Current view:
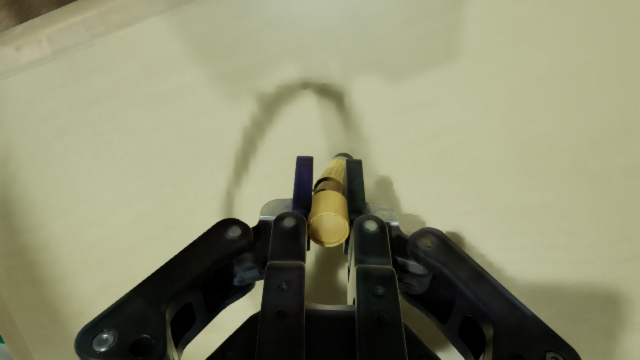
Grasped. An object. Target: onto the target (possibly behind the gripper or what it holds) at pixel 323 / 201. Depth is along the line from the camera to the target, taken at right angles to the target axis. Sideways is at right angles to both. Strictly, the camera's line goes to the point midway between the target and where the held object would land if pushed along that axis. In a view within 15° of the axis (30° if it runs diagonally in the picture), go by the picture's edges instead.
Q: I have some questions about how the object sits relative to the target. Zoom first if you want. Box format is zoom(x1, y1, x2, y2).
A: zoom(290, 150, 390, 250)
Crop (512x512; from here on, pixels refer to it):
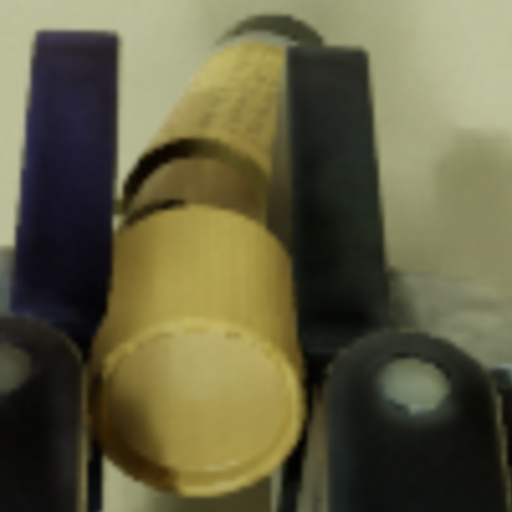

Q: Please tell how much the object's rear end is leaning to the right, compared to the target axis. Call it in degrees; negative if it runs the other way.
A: 14

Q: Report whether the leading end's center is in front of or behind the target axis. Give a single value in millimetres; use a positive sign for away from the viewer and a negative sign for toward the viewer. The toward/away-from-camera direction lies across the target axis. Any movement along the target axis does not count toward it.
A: -5.6

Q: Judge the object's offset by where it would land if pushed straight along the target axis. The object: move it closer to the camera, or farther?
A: Farther

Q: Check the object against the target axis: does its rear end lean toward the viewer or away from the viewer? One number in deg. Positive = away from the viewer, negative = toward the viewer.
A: 9

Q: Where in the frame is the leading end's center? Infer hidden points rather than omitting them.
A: x=196, y=290

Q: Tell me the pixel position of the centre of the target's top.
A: x=173, y=266

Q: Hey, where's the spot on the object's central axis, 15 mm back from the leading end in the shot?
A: x=196, y=409

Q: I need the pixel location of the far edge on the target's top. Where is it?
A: x=144, y=323

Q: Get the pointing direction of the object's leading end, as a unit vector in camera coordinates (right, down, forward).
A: [0.02, -0.50, 0.87]

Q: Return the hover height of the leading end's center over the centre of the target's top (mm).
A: 16.3 mm

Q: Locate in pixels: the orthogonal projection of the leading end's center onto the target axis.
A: x=136, y=336
